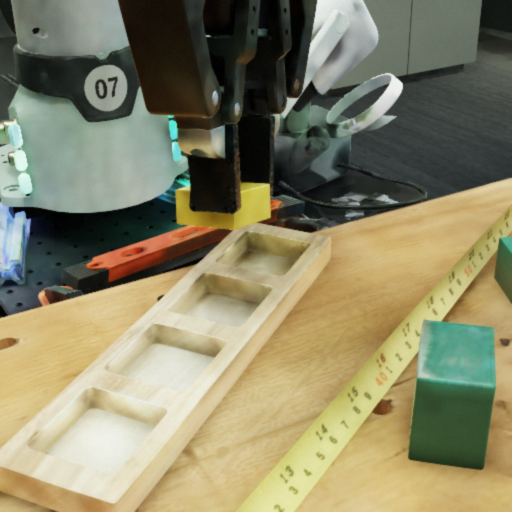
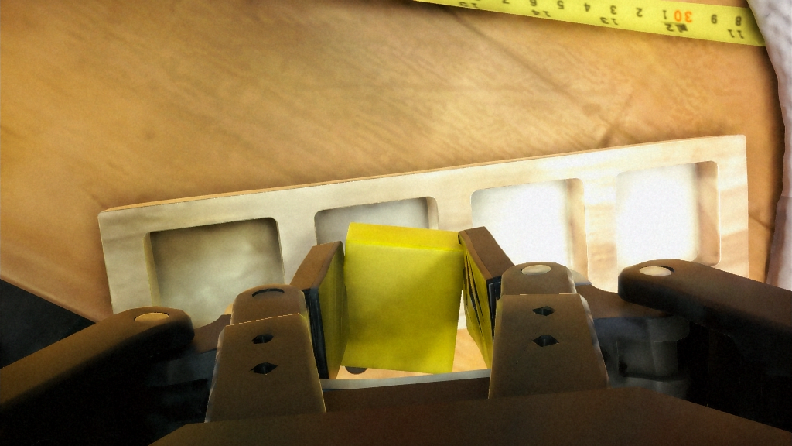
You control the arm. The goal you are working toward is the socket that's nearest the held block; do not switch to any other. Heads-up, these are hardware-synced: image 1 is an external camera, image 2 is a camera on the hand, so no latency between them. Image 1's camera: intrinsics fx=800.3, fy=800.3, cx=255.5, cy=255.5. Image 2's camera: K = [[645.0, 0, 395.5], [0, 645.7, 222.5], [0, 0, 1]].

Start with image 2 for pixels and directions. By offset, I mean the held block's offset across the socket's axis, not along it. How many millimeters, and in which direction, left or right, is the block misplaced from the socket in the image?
2.2 mm, left
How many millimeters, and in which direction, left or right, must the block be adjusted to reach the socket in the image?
2.2 mm, right
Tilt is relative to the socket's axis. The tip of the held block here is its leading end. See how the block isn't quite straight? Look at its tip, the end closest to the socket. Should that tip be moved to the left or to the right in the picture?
Left
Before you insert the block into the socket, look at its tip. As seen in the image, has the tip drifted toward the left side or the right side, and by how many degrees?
The right side, 11.0 degrees
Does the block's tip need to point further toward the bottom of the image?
Yes
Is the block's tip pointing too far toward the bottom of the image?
No
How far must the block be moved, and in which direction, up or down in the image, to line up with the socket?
2.0 mm down
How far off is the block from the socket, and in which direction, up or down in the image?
2.0 mm up
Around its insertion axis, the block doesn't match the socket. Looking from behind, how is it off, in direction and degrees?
Clockwise by 10.5°
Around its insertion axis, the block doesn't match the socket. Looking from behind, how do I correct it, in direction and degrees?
Counter-clockwise by 10.5°
